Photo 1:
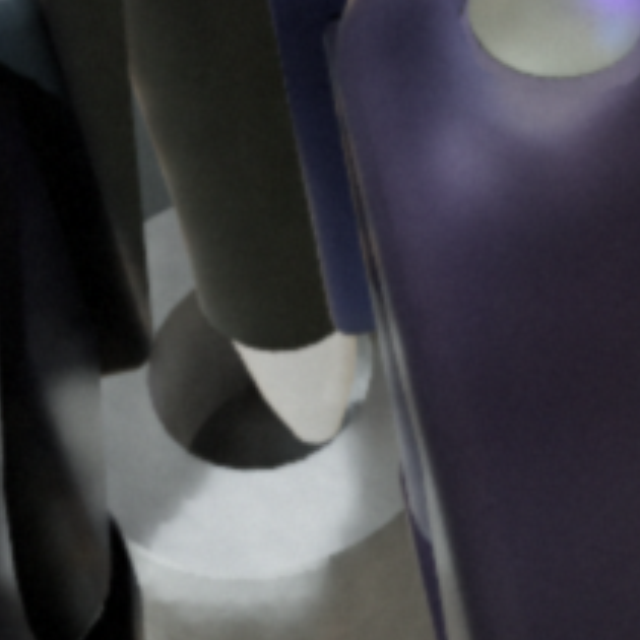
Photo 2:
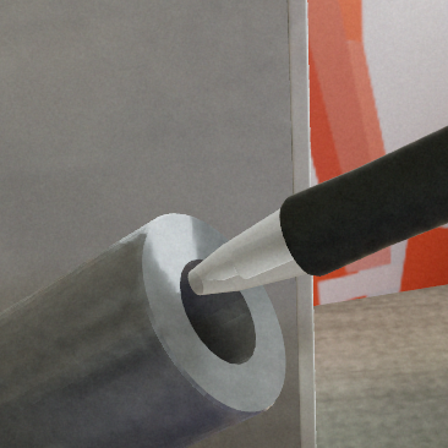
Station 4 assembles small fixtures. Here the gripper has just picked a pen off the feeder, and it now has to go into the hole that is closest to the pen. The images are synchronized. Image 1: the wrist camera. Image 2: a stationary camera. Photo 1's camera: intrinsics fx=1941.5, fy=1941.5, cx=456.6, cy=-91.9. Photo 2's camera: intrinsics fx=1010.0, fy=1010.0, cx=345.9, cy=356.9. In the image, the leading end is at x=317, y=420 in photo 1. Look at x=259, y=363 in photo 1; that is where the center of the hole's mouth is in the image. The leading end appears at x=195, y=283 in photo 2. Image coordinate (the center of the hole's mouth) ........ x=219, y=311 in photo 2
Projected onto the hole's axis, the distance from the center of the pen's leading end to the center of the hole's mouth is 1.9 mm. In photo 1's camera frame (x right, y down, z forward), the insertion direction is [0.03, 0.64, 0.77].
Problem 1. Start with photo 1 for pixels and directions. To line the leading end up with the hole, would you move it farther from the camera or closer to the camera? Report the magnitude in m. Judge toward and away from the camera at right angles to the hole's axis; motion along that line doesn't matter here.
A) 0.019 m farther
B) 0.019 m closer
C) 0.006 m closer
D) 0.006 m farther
D

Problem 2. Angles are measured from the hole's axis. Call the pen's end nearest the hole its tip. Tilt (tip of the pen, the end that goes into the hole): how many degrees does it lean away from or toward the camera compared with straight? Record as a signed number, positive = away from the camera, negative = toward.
-6°

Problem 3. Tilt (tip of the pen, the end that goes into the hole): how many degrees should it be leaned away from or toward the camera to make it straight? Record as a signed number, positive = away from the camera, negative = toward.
6°
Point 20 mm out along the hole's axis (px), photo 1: x=227, y=224
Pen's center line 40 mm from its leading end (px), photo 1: x=234, y=52
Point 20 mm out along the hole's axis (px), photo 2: x=330, y=251
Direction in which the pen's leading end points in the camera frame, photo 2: [-0.87, 0.32, 0.38]
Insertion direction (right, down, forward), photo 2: [-0.81, 0.39, 0.43]
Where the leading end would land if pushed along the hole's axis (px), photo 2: x=185, y=288
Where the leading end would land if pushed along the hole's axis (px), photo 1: x=319, y=432

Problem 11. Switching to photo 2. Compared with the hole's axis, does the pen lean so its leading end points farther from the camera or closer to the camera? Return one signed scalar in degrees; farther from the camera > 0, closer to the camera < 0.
-3

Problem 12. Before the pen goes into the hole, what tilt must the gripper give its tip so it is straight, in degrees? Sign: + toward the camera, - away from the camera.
-3°

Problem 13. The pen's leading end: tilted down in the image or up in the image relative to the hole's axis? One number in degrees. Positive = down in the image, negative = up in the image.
-5
